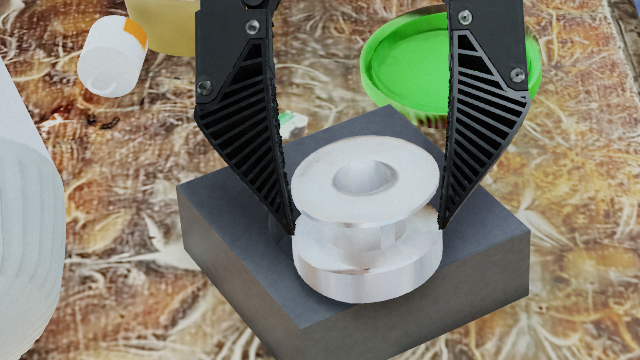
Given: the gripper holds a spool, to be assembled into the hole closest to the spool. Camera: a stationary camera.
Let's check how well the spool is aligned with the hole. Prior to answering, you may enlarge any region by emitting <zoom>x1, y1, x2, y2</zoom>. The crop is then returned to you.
<zoom>220, 10, 570, 360</zoom>
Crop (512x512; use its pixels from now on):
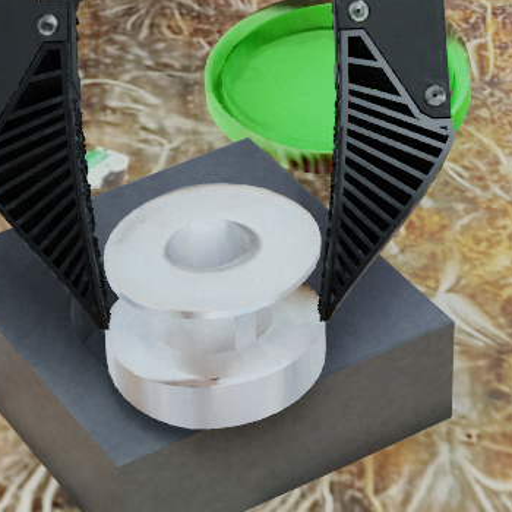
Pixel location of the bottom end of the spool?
[212, 356]
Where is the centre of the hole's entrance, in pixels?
[173, 310]
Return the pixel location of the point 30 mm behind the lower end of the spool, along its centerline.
[207, 249]
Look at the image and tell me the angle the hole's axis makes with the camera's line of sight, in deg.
51°
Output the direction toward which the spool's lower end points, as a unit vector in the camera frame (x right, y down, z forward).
[0.05, 0.83, 0.55]
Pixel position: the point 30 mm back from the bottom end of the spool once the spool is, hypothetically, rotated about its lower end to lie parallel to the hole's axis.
[207, 254]
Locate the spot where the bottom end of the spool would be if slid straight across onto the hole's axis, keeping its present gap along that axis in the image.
[172, 294]
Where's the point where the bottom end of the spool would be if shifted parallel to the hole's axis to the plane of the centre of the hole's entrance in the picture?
[212, 372]
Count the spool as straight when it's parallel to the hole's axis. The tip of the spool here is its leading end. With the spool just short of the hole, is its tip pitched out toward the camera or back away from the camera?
Out toward the camera
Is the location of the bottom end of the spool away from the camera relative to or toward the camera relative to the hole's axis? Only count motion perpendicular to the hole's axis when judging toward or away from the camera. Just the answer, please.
Toward
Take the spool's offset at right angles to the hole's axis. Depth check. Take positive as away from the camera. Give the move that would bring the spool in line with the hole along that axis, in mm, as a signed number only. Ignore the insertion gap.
+24.0
